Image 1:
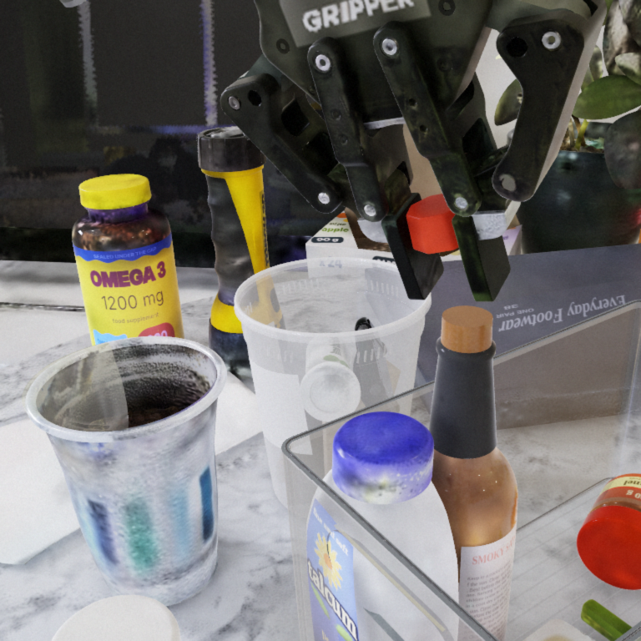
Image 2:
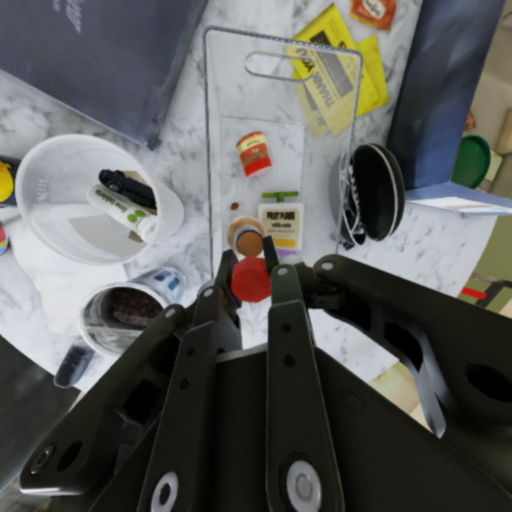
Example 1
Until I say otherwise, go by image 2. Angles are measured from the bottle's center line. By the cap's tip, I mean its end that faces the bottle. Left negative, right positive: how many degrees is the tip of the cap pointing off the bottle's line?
7.5°
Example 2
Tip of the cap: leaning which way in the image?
Right
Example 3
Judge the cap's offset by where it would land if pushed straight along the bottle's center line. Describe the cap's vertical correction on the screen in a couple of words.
Move it up
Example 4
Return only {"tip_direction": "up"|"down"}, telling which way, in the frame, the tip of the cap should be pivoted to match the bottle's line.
{"tip_direction": "down"}
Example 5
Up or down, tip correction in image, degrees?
Down 13.5°
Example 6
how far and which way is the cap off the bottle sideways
2 mm left
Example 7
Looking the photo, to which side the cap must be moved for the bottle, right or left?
Right
